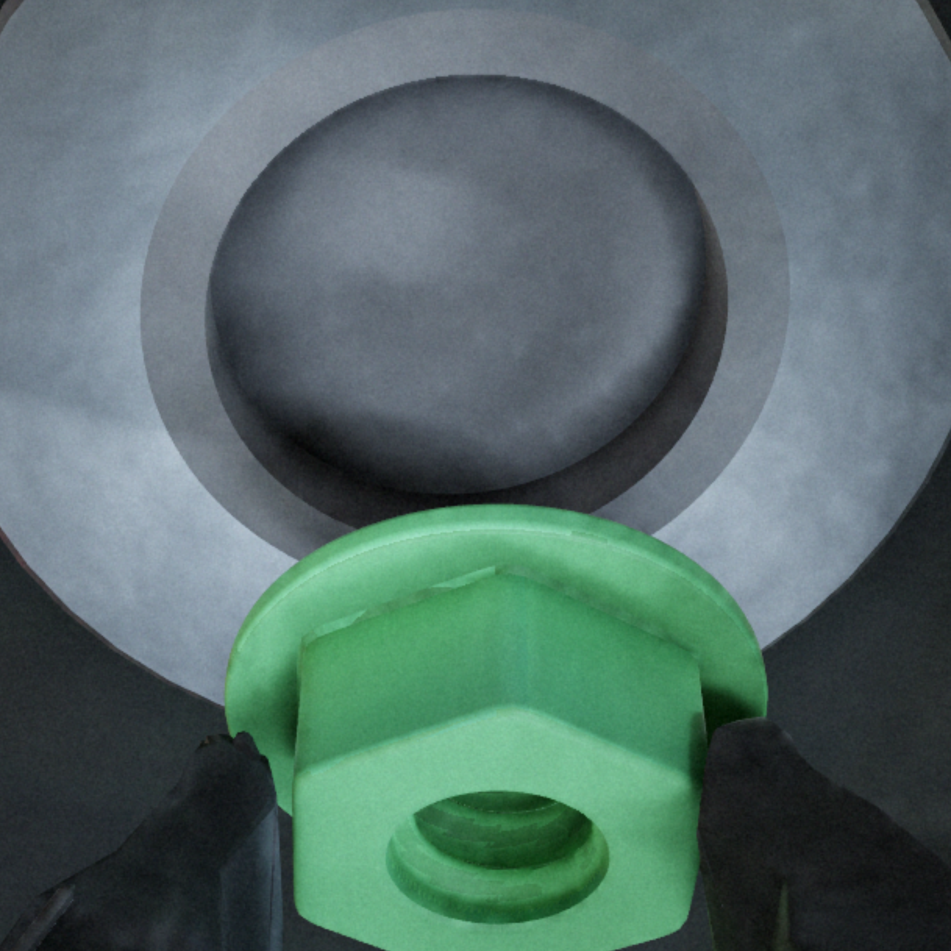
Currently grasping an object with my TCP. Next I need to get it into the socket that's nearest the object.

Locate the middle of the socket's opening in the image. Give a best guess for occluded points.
(469, 325)
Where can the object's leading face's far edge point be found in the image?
(530, 848)
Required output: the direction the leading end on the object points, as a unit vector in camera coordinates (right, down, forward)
[0.01, -0.60, 0.80]
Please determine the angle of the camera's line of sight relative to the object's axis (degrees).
51
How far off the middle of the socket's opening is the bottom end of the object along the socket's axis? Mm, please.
22.1 mm
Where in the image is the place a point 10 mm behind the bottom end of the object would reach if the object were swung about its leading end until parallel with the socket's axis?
(512, 798)
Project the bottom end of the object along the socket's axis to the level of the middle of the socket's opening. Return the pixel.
(465, 504)
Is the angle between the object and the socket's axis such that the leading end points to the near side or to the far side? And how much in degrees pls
11 degrees to the near side
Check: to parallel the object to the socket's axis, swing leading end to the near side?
no
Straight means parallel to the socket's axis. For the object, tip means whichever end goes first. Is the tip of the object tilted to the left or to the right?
The tip is tilted to the right.
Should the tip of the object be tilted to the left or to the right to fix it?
The tip should be tilted to the left.
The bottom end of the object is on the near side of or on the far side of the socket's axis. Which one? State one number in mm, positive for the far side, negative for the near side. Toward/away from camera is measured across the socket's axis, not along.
15.0
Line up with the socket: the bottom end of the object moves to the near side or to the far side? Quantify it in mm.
15.0 mm to the near side
